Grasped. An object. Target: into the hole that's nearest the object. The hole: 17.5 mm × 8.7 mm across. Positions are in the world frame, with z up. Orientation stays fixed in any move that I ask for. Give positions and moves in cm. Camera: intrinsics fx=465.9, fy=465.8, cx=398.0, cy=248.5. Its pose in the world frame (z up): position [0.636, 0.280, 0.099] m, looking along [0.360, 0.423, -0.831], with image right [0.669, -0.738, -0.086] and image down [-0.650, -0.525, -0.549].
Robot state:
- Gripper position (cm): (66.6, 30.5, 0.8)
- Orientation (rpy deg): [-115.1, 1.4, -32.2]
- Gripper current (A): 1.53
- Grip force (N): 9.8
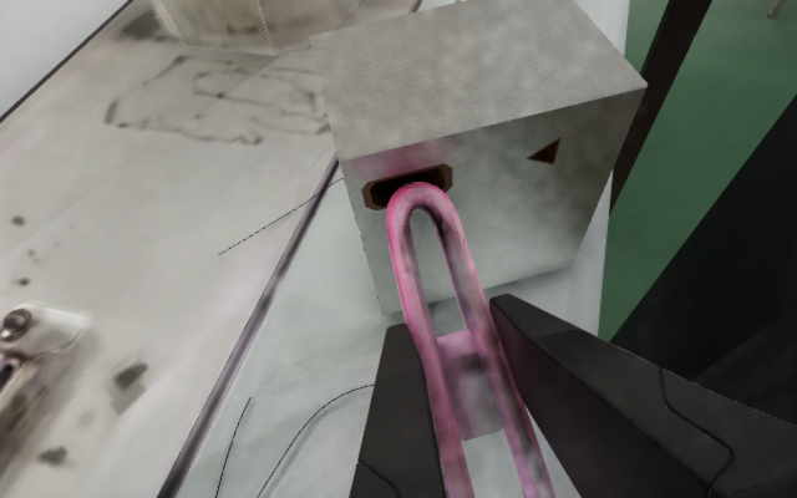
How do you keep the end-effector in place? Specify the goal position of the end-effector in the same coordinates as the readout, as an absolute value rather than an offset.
(66.6, 30.5, 0.8)
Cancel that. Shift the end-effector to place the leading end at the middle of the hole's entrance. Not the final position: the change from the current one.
(0.0, 0.1, -0.2)
